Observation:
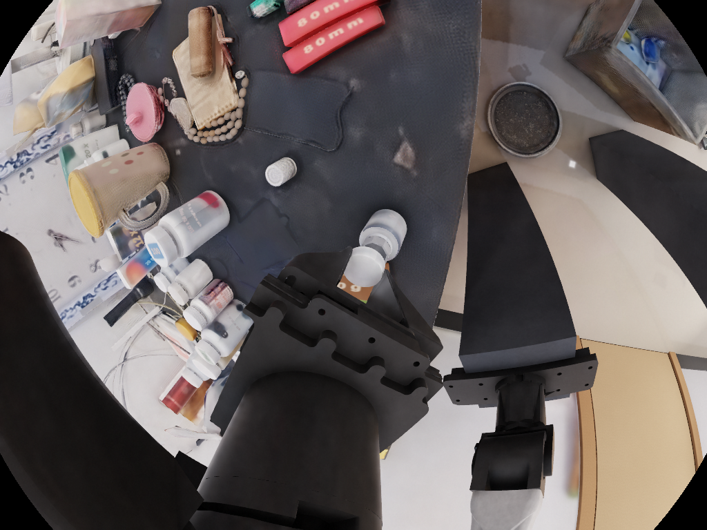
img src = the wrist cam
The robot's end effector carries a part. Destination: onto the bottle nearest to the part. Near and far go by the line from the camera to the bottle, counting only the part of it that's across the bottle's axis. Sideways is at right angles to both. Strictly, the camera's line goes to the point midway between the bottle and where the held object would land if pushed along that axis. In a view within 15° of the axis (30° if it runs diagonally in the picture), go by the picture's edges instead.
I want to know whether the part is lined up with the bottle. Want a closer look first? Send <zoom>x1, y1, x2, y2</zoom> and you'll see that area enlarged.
<zoom>330, 210, 430, 310</zoom>
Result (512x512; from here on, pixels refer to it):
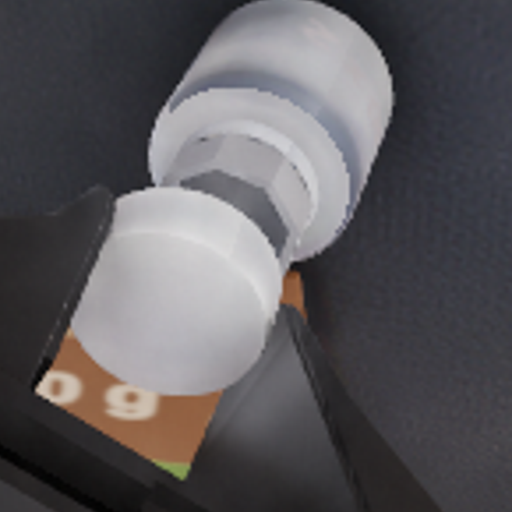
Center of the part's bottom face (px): [182, 266]
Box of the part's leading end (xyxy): [85, 181, 282, 345]
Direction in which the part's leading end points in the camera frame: [0.25, -0.60, 0.76]
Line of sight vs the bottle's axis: 38°
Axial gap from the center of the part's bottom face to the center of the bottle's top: 12 mm
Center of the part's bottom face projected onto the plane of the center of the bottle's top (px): [209, 219]
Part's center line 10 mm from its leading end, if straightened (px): [157, 311]
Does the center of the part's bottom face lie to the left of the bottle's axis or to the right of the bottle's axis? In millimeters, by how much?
2 mm left
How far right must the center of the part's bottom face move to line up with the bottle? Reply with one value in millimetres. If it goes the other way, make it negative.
2
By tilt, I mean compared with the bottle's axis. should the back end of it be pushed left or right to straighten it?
left
